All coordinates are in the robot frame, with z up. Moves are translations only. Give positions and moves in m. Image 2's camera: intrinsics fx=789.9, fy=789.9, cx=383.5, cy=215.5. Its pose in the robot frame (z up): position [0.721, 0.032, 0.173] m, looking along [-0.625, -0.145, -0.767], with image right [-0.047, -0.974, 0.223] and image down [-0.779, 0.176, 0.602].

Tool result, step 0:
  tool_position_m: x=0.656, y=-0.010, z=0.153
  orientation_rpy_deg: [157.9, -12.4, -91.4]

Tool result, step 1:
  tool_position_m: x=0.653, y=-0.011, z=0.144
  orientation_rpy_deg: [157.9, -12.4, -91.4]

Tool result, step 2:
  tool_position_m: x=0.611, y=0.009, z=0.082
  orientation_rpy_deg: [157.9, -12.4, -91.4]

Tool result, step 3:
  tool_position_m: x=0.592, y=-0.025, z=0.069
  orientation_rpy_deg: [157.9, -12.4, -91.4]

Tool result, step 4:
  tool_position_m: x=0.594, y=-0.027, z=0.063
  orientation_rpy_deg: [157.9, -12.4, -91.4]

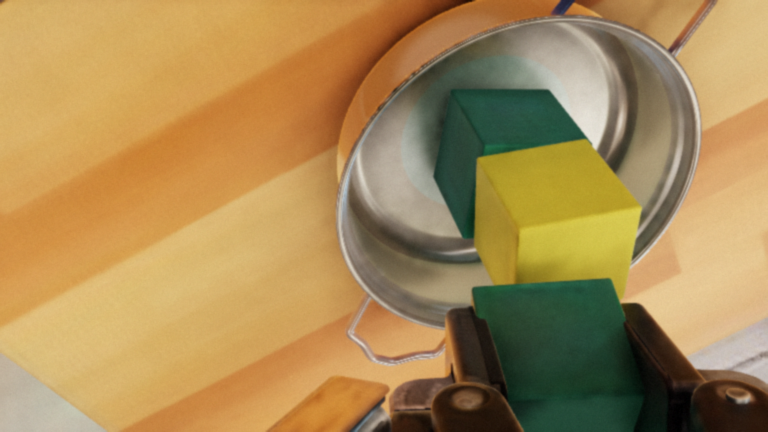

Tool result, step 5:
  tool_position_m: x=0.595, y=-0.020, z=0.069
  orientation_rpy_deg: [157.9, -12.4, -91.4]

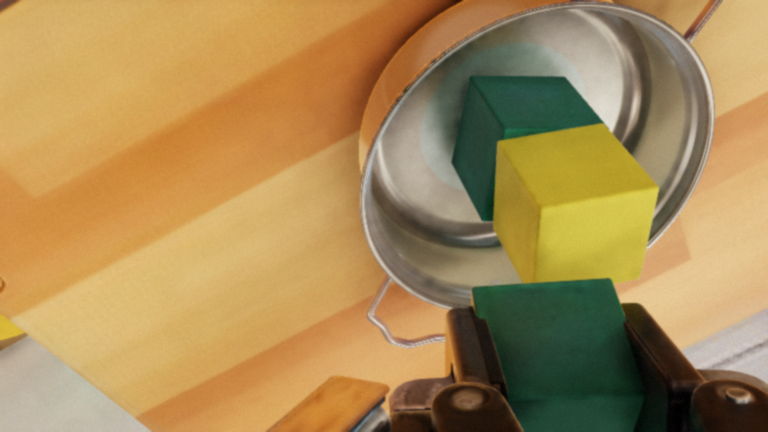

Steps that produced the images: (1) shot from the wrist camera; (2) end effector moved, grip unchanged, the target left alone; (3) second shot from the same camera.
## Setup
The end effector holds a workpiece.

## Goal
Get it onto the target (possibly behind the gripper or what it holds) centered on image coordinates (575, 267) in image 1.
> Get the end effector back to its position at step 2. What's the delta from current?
x=0.016, y=0.029, z=0.013

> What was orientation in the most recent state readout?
[157.9, -12.4, -91.4]
